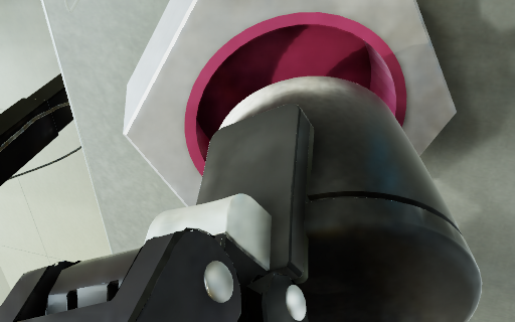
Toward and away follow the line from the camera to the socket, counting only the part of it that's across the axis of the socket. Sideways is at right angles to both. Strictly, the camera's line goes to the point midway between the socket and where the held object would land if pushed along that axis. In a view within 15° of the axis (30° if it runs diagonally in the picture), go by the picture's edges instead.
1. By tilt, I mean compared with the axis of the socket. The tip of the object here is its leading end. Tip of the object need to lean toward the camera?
No
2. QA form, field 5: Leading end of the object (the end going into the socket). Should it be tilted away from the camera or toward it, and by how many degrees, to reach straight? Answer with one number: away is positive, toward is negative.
7°
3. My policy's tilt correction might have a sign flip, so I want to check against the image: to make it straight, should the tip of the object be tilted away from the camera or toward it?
The tip should be tilted away from the camera.
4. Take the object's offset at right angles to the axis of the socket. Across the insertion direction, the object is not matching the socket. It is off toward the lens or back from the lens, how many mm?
Back from the lens, 3 mm.
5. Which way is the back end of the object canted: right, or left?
It's canted left.
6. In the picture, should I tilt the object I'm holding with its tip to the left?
Yes
